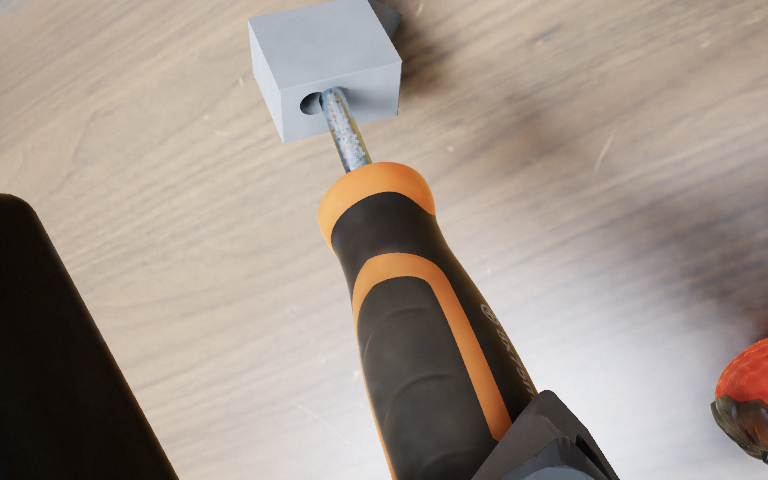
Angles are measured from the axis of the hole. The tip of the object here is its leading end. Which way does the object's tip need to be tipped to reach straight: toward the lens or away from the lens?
Toward the lens, by 8°.
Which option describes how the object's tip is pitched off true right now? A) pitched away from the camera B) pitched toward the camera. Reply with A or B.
A
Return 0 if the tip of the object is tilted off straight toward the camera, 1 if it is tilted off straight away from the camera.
1
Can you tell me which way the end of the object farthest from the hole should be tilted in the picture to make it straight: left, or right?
Right
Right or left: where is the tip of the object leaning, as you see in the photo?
right
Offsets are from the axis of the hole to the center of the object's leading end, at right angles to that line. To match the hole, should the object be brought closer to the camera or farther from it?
Farther
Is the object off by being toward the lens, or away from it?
Toward the lens, 0.7 mm.
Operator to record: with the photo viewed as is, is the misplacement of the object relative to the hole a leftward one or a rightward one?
Rightward
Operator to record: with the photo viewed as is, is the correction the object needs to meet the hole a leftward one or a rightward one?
Leftward
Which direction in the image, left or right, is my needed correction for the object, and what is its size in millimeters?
Left, 5.7 mm
